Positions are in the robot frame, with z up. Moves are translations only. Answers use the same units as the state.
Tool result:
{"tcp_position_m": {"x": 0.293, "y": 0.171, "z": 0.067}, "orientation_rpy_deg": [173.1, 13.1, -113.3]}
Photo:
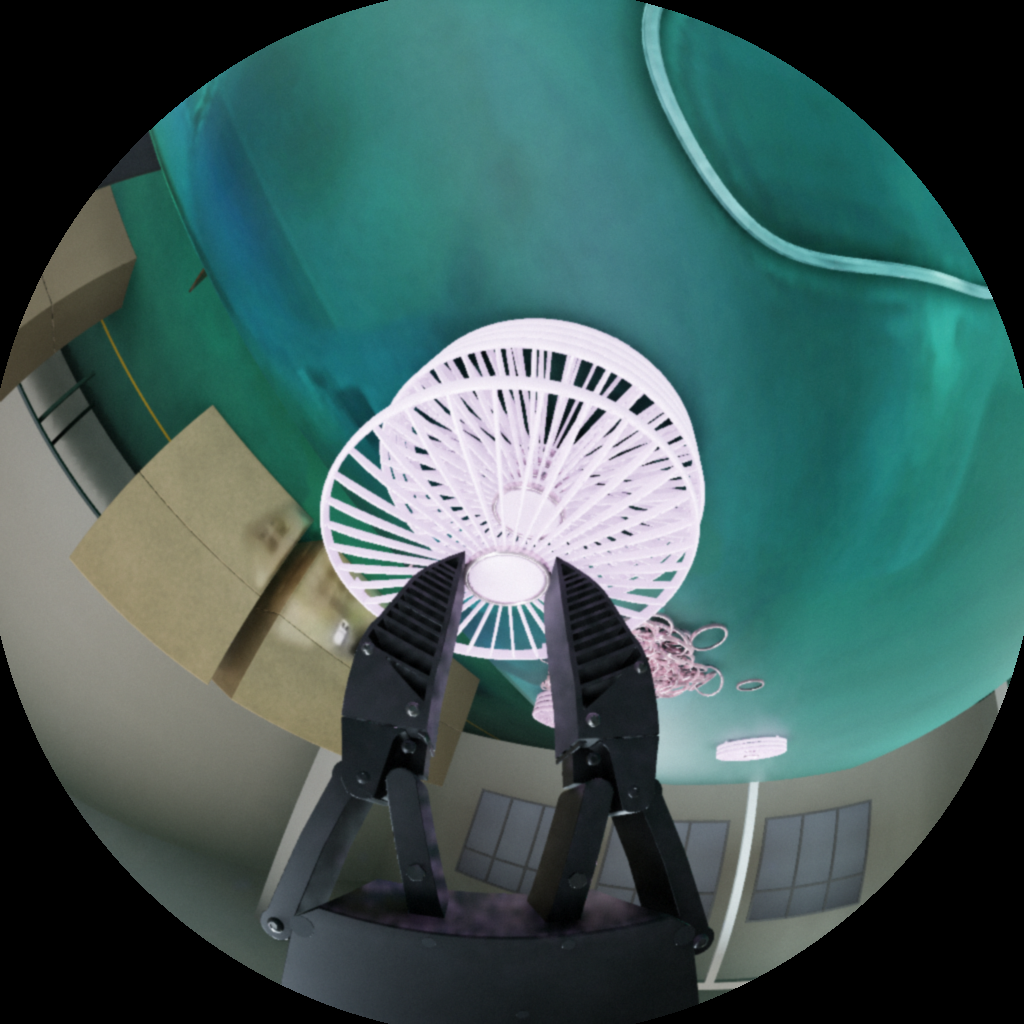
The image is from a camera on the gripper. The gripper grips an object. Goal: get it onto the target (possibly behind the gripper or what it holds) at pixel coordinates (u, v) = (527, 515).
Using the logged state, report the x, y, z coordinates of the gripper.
{"x": 0.293, "y": 0.171, "z": 0.067}

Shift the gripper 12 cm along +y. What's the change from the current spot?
{"x": 0.000, "y": 0.120, "z": 0.000}

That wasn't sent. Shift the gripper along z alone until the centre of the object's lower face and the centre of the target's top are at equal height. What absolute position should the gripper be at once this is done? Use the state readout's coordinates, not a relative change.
{"x": 0.293, "y": 0.171, "z": 0.046}
